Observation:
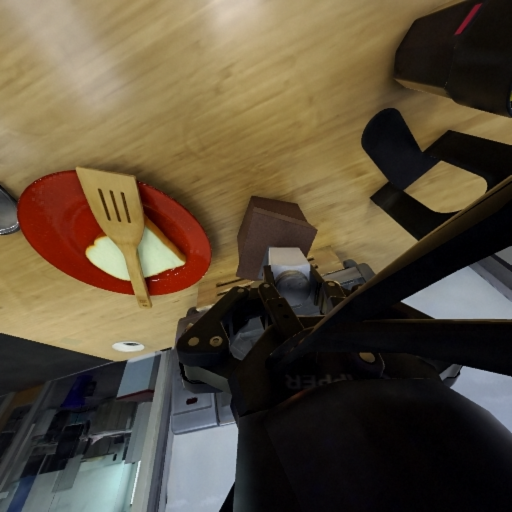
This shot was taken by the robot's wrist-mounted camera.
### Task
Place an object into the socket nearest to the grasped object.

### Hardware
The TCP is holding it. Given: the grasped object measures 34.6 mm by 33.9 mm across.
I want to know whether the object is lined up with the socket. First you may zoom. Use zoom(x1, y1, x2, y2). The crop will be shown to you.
zoom(220, 210, 350, 340)
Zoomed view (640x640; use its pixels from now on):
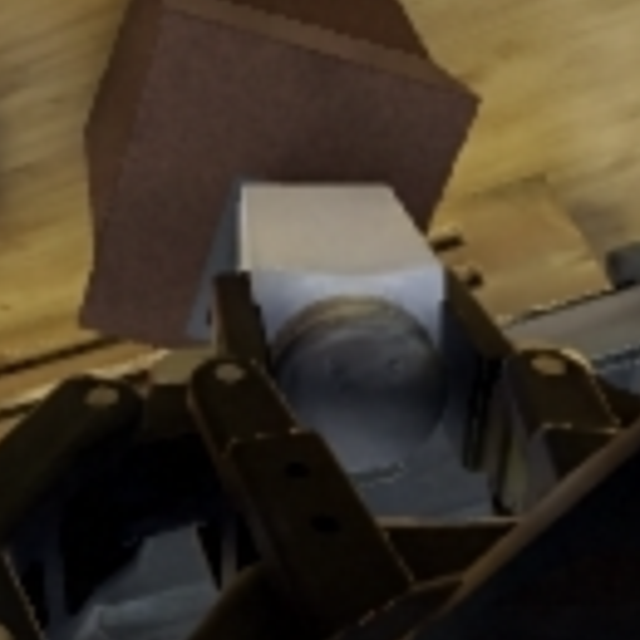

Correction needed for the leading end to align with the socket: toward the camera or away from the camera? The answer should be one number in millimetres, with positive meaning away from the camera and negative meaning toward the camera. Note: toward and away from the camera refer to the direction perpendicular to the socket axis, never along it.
+15

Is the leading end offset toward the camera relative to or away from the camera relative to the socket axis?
Toward

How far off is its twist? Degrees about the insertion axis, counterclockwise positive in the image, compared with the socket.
+16

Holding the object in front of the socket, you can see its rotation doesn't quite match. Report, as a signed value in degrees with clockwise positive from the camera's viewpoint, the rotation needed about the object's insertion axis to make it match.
+16 degrees

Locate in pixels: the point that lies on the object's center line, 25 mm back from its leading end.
[325, 297]

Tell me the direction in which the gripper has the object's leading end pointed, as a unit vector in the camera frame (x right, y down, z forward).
[0.02, -0.34, 0.94]

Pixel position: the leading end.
[311, 253]

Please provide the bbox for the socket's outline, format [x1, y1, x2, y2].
[204, 193, 390, 360]

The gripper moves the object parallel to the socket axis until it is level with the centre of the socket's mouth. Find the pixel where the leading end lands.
[301, 223]

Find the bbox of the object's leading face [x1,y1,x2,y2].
[238, 183, 388, 320]

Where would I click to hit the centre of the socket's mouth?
[295, 280]
